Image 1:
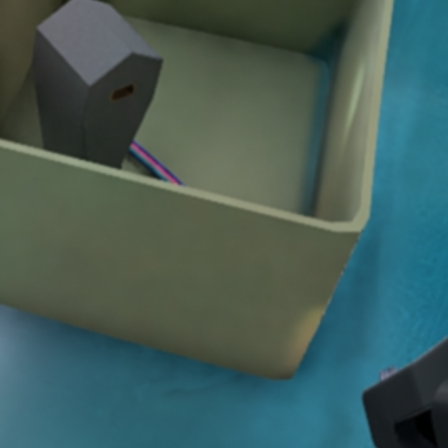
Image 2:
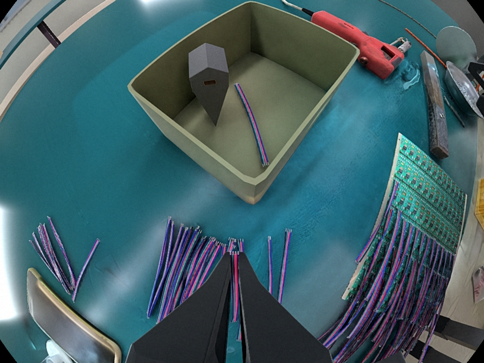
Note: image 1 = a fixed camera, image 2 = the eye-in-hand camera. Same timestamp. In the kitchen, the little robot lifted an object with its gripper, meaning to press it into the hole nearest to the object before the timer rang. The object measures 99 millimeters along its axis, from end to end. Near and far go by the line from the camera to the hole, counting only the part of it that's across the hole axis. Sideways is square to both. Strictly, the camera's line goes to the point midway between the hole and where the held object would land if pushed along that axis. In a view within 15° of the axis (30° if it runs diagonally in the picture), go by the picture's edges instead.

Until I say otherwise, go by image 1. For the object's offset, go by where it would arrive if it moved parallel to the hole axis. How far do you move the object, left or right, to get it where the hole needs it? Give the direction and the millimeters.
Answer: 1.7 mm left
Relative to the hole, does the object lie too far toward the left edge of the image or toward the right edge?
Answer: It lies too far toward the right edge.
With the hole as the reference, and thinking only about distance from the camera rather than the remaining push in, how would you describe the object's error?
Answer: Closer to the camera than the target
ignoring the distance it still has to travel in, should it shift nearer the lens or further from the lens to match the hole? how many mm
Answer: further from the lens, 2.2 mm
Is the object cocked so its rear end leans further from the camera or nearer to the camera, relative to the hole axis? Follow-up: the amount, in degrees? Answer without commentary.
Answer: 33° further
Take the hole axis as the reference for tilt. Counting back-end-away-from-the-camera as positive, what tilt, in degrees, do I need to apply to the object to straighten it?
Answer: -33 degrees
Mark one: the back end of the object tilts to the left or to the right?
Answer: left
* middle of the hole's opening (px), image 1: (122, 92)
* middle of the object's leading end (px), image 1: (387, 368)
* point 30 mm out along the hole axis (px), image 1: (184, 159)
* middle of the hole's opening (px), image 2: (209, 82)
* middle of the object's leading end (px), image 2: (234, 251)
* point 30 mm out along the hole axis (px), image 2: (214, 117)
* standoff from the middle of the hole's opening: 109.4 mm
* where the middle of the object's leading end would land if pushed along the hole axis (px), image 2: (209, 79)
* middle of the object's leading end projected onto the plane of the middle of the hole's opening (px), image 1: (124, 85)
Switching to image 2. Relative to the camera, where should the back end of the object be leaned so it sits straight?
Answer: Toward the camera
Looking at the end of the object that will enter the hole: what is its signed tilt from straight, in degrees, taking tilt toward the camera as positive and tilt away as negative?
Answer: 44°
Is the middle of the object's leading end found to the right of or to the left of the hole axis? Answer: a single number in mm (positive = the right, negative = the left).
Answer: -0.1
